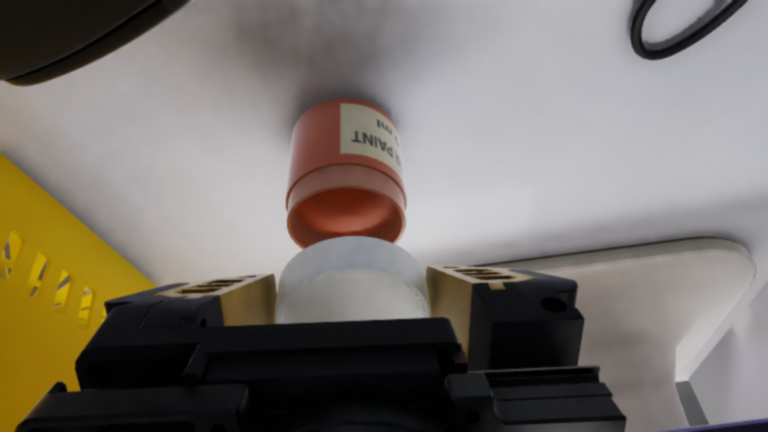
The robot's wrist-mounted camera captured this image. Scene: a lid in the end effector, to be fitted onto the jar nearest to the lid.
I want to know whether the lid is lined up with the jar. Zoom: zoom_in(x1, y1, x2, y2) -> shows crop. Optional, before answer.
zoom_in(220, 100, 490, 370)
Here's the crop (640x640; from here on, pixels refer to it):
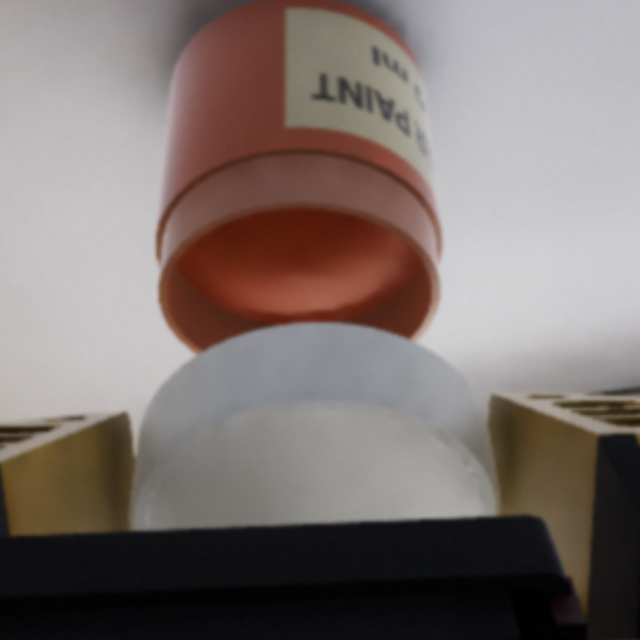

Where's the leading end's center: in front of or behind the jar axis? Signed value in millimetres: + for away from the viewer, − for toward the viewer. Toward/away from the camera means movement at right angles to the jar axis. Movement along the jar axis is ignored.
0.4

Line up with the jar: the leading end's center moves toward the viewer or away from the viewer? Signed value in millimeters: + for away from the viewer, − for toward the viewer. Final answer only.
-0.4

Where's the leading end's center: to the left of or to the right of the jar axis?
Right

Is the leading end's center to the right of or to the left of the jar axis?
Right

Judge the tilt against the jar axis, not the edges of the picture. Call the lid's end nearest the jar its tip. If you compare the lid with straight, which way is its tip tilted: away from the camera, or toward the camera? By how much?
Away from the camera, 10 degrees

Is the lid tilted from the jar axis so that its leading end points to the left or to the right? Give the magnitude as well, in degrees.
0°
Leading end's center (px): x=315, y=450
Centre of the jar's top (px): x=300, y=300
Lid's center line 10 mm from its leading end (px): x=316, y=500
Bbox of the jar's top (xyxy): [157, 201, 440, 382]
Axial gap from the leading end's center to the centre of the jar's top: 30.1 mm
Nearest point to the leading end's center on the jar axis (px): x=302, y=449
